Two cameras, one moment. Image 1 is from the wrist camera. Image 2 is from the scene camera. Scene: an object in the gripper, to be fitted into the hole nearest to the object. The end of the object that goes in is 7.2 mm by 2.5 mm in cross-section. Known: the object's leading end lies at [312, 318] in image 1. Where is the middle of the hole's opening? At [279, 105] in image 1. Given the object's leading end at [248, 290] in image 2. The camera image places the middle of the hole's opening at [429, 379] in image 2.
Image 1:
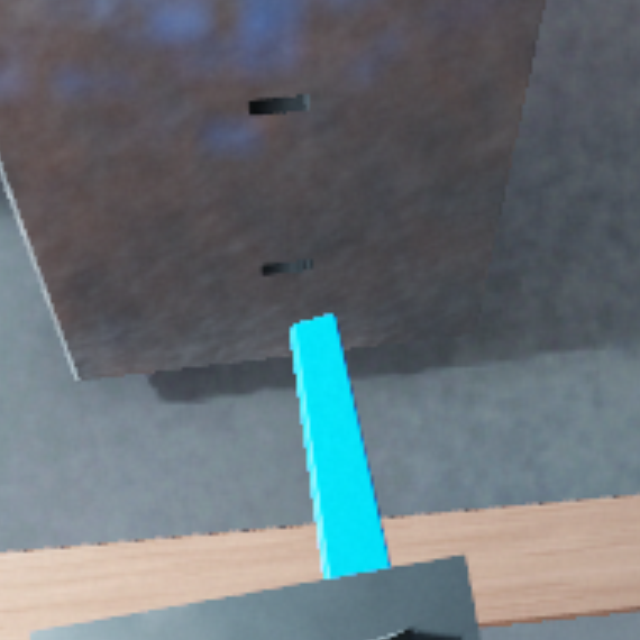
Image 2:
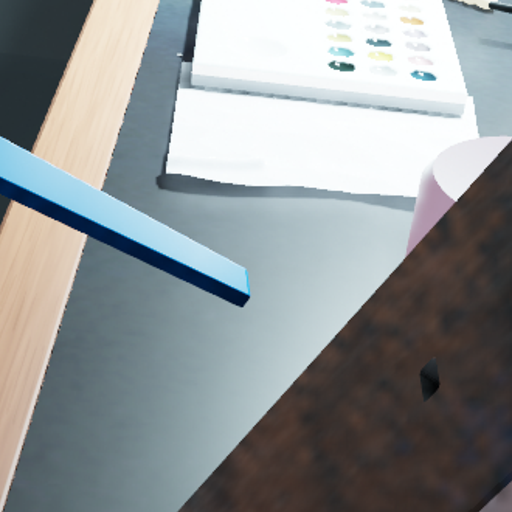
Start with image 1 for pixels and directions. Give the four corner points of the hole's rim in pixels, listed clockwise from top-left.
[247, 100], [310, 94], [310, 110], [249, 116]
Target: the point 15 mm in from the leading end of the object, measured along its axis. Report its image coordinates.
[332, 428]
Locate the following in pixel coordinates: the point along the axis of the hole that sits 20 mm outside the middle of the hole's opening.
[301, 238]
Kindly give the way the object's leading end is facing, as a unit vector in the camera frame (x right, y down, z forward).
[-0.19, -0.97, 0.18]
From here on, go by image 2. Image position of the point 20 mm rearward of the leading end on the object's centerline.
[119, 225]
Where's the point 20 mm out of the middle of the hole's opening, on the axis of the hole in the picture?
[319, 307]
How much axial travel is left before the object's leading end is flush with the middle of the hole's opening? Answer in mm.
29.7 mm
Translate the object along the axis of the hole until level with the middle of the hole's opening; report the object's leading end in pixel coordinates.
[413, 396]
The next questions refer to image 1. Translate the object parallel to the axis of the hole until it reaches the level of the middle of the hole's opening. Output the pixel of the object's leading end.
[280, 121]
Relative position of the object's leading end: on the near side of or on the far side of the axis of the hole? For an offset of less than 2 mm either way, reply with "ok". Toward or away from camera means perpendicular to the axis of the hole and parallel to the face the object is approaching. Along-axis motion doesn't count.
far side
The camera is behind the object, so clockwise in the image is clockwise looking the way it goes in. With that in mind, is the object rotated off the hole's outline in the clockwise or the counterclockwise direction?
It's rotated off in the clockwise direction.
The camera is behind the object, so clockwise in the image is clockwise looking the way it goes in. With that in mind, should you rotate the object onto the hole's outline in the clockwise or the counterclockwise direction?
Rotate it in the counterclockwise direction.
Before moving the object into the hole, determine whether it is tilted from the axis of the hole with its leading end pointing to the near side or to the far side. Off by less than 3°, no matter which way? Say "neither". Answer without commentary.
near side
